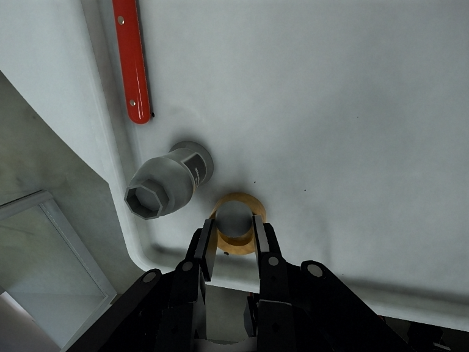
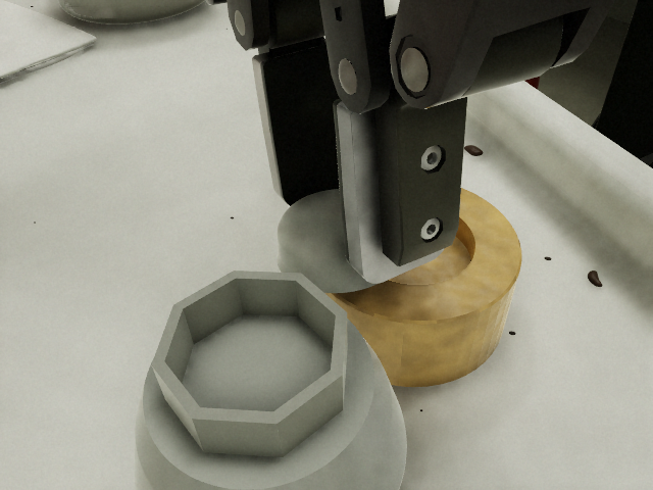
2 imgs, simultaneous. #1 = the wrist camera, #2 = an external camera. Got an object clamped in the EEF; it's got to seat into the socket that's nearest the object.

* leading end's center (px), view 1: [234, 216]
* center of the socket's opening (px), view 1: [235, 232]
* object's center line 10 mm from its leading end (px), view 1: [233, 224]
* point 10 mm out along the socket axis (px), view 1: [233, 241]
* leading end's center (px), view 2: [339, 251]
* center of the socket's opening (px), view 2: [412, 239]
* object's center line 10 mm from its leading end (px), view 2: [336, 215]
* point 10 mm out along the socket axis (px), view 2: [415, 208]
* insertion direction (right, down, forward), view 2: [0.03, 0.73, 0.68]
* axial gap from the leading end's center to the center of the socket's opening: 4.5 mm
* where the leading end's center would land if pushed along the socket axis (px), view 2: [340, 265]
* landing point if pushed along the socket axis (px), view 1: [235, 213]

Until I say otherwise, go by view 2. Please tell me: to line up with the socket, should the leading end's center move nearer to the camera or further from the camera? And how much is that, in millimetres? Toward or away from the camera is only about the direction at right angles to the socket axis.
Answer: 10.2 mm further

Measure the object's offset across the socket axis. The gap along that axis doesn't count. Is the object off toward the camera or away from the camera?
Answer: toward the camera

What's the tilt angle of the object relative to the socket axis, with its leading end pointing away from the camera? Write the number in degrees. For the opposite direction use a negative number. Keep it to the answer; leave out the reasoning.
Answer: -7.1

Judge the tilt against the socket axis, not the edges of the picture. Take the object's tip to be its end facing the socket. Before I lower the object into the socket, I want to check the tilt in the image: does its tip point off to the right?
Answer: Yes

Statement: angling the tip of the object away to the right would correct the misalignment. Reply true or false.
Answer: false

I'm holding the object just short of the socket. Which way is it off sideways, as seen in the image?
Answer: Left.

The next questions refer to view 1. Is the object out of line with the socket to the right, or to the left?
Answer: left

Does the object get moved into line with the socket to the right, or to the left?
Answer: right
